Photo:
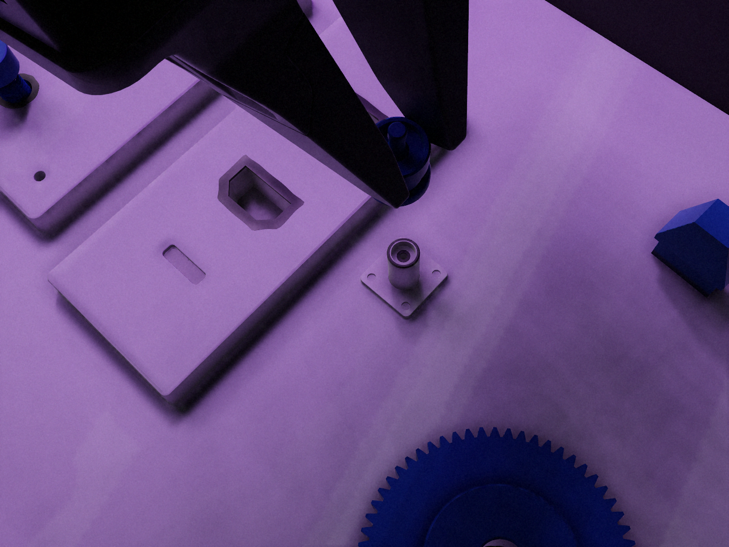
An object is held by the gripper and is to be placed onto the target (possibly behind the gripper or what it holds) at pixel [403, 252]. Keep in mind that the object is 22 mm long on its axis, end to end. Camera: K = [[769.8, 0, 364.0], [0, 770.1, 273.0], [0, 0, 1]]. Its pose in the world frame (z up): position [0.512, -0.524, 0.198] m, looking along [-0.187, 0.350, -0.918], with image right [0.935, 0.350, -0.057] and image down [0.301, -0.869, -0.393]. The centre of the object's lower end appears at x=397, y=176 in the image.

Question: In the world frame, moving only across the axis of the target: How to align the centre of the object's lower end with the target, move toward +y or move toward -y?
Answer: -y
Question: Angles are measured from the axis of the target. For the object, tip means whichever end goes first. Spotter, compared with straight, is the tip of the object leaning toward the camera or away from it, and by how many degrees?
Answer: Away from the camera, 7°
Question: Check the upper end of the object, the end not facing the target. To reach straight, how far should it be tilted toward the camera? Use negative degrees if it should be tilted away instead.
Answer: -7°
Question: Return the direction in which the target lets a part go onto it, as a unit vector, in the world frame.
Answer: [0.00, 0.00, -1.00]
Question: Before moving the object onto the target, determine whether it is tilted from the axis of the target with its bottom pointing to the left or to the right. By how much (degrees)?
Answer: left, 1 deg
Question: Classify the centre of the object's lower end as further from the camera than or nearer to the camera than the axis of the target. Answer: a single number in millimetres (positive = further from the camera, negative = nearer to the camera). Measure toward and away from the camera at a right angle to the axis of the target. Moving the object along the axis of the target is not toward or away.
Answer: 4.1
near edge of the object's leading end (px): x=397, y=208
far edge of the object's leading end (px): x=396, y=146
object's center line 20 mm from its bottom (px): x=397, y=135
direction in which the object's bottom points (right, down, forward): [0.04, 0.28, 0.96]
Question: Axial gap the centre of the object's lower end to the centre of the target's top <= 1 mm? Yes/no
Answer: no
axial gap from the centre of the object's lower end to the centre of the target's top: 30.6 mm
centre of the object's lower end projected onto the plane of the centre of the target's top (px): x=399, y=238
